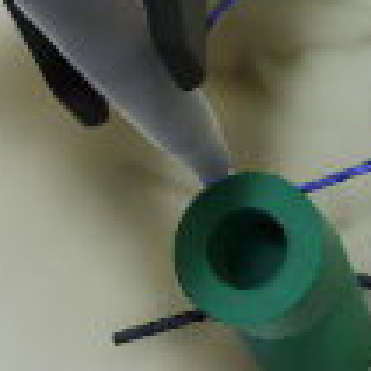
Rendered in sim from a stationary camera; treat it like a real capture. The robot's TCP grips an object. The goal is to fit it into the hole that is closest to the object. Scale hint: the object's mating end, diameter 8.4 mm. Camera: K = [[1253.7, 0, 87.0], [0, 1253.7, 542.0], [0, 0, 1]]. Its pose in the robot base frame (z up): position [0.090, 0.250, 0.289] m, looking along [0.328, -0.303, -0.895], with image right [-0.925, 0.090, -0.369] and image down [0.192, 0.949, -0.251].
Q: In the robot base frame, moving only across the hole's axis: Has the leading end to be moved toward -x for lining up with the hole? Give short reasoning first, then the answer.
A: Move to the right ≈ 4.2 mm, along [-0.98, 0.21, -0.05]
Move toward the bottom of the picture ≈ 13.4 mm, along [0.22, 0.92, -0.32]
x: 4.2 × -0.98 + 13.4 × 0.22 = -1.2 mm
So: Yes
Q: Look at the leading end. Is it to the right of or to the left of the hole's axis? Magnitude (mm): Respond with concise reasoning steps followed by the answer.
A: Leading end at (214, 164), hole at (246, 248)
Gap along the axis ≈ 6.0 mm
Pushed straight in, it lands at (223, 171)
Its miss has a component of 23.9 px to the left
Scale that way ≈ 5.7 px/mm
Offset = 23.9 / 5.7 = 4.2 mm
So: 4.2 mm left
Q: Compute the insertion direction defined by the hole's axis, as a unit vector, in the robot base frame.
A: [-0.02, -0.32, -0.95]
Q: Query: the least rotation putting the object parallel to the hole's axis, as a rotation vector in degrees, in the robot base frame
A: [-2, 2, -1]
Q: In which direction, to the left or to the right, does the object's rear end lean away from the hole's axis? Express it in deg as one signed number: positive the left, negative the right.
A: -2
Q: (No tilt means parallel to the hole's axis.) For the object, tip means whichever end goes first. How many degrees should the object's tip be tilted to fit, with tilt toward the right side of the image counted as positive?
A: 2°
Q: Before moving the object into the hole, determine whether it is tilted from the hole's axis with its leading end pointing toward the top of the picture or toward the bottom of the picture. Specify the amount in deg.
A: 3° down
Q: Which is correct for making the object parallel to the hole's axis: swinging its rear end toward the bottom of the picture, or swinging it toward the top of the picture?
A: Down
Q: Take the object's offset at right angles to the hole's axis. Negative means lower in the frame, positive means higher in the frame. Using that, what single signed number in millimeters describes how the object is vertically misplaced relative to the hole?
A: +13.4 mm
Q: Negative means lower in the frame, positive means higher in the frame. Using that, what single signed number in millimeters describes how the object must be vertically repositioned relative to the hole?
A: -13.4 mm
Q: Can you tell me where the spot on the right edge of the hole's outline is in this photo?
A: (287, 246)
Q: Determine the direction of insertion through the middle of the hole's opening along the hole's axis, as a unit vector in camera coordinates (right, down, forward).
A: [0.34, -0.07, 0.94]
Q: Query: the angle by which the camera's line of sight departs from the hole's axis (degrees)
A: 15
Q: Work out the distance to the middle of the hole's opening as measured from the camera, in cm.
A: 22.3 cm
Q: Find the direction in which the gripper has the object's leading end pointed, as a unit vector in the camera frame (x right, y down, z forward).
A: [0.31, -0.03, 0.95]
